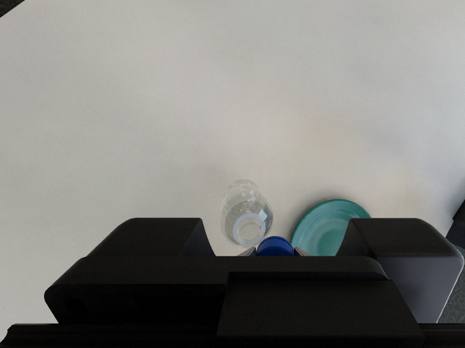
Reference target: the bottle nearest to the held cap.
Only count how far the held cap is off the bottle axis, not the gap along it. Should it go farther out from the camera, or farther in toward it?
Farther in toward the camera, 7.3 mm.

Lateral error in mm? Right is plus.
14.4 mm

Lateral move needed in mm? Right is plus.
-14.4 mm

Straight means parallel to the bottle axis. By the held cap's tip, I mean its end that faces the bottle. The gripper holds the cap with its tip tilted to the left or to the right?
The tip is tilted to the right.

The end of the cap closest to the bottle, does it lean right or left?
It leans right.

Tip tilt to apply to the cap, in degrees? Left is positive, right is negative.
+15°
